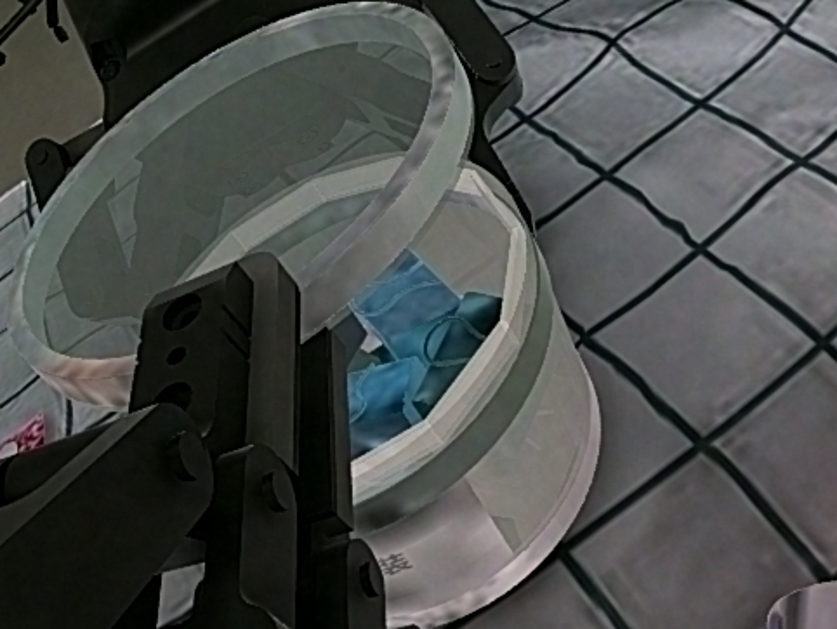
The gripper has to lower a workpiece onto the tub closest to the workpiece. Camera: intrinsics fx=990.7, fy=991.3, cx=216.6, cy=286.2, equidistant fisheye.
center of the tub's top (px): (316, 308)
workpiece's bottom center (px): (236, 201)
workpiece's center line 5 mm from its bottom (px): (222, 183)
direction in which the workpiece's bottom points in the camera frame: [0.54, 0.65, 0.53]
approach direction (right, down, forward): [0.54, 0.65, 0.54]
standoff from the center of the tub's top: 33.9 mm
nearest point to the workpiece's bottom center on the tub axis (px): (233, 198)
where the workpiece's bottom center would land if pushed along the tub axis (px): (319, 310)

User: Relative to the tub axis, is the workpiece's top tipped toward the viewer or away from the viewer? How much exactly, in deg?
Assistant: 1 deg away

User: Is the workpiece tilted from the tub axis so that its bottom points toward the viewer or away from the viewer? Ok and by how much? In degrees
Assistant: 1 deg toward

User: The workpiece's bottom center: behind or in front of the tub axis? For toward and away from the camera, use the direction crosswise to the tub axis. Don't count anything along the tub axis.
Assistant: in front
